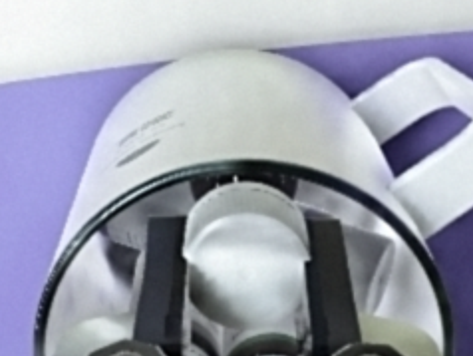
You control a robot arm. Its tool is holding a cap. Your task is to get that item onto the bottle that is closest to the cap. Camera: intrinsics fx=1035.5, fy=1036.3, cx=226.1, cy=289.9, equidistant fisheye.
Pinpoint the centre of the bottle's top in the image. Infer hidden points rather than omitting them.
(245, 193)

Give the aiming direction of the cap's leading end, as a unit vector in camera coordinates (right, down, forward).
[0.00, -0.44, 0.90]

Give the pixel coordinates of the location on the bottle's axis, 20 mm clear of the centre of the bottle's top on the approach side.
(248, 230)

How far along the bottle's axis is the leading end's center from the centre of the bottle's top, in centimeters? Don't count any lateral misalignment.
3.6 cm

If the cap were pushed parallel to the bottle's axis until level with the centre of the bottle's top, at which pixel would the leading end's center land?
(240, 172)

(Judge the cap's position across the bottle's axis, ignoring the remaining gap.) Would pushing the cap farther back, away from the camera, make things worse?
No

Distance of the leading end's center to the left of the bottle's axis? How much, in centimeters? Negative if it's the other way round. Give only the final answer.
0.1

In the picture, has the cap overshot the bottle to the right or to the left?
It has overshot to the left.
